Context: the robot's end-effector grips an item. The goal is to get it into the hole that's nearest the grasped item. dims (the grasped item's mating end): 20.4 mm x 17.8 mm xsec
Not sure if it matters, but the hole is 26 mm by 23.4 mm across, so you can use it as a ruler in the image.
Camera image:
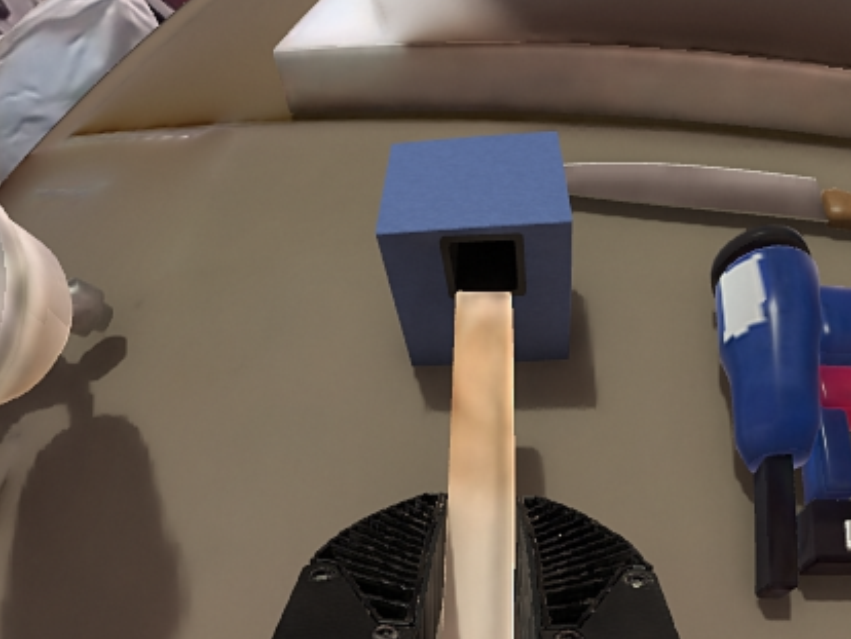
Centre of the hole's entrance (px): [484, 267]
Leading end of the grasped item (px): [484, 307]
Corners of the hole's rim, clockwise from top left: [447, 242], [515, 238], [518, 290], [456, 293]
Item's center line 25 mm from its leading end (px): [483, 375]
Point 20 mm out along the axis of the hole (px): [484, 309]
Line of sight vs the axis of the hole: 45°
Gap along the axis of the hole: 24.5 mm
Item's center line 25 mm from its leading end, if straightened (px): [484, 369]
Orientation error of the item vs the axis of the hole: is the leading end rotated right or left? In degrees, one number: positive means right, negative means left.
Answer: 1
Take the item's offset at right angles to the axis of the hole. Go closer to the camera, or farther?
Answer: Farther.
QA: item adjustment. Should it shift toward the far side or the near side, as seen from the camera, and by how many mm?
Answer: Far side, 6.1 mm
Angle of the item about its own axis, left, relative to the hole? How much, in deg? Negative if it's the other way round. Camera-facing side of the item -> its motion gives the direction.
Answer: -3
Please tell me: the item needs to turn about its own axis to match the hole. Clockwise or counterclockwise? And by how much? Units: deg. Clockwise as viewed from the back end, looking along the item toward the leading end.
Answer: 3° counterclockwise
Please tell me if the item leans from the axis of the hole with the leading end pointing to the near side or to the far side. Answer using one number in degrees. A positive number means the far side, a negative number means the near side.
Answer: -8
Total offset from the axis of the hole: 6.1 mm
